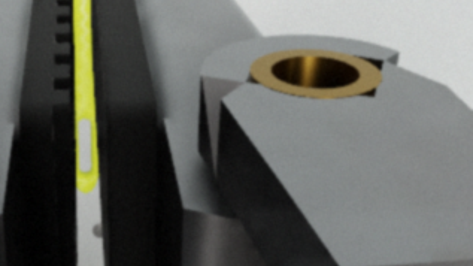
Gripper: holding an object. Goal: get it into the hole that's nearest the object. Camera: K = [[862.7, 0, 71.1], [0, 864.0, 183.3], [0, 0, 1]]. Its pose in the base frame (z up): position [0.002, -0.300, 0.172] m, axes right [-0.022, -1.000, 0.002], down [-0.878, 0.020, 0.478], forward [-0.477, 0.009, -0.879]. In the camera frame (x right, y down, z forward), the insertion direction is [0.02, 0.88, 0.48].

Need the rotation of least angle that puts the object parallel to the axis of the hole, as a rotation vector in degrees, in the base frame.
[0, 1, 0]

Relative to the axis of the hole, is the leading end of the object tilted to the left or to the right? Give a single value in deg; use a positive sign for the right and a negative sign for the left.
0

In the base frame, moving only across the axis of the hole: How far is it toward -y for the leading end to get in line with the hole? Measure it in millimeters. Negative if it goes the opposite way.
+3.9

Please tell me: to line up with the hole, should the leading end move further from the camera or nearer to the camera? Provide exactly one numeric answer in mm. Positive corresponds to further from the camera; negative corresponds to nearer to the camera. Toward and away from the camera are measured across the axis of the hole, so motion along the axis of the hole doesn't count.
+0.5

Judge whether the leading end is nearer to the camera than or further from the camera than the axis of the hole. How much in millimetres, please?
Nearer, 0.5 mm

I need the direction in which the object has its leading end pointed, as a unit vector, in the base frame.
[-1.00, 0.00, -0.02]

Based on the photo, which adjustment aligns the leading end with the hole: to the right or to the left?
Right

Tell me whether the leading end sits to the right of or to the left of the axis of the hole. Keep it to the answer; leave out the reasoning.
Left

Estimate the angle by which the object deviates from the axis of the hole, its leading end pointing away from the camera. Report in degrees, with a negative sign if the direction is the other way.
+1

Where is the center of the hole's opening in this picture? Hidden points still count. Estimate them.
(112, 230)

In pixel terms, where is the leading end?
(85, 192)

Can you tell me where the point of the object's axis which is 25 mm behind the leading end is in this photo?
(82, 26)

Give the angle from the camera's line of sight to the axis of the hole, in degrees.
58°

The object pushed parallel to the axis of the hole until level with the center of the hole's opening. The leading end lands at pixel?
(86, 232)

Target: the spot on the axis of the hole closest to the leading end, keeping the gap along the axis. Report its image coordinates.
(112, 190)

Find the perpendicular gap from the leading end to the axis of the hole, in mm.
3.9 mm
